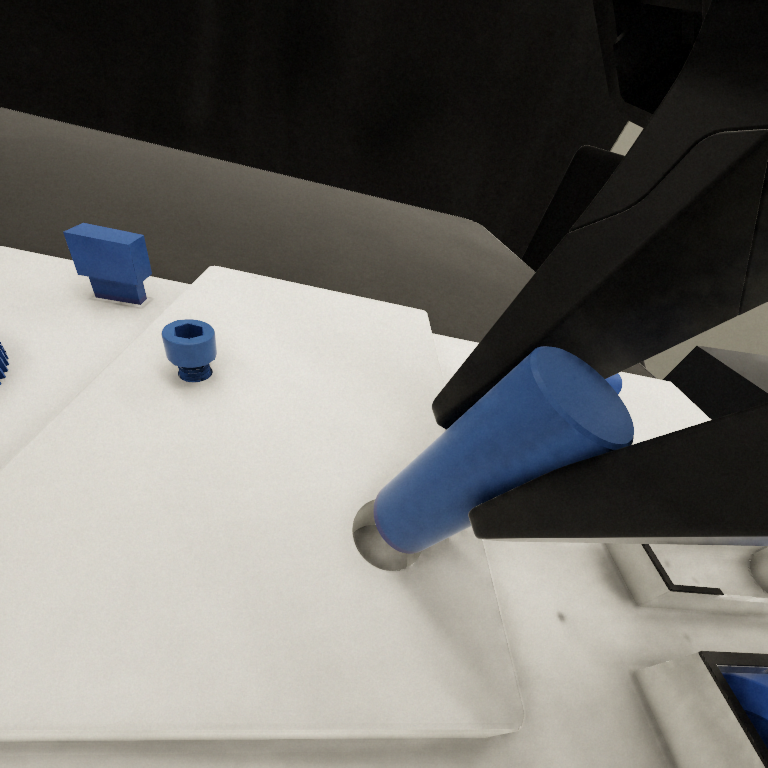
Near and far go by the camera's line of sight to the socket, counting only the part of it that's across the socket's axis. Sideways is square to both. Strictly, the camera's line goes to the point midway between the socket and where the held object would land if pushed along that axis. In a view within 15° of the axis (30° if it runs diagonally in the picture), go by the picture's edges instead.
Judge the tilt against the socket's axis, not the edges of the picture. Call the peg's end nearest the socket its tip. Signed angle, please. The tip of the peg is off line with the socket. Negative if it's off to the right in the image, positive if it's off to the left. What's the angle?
14°
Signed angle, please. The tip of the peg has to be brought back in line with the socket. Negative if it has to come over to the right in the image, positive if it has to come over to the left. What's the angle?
-14°
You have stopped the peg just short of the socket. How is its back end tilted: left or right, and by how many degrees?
Right, 14°
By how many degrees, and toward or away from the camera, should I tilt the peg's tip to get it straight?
3 degrees, toward the camera.
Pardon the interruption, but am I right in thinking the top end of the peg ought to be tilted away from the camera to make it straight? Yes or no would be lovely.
Yes
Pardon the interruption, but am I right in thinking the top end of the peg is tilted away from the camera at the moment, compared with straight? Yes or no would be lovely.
No
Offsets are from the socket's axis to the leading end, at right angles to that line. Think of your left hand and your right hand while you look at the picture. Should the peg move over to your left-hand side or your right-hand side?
It should move over to the left-hand side.
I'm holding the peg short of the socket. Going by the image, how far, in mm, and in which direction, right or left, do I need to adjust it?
1.6 mm, left
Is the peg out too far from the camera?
Yes
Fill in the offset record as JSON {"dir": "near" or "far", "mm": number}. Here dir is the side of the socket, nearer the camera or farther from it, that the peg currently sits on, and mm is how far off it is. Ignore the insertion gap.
{"dir": "far", "mm": 3.0}
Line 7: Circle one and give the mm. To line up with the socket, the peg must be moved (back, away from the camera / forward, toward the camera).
Forward, toward the camera, 3.0 mm
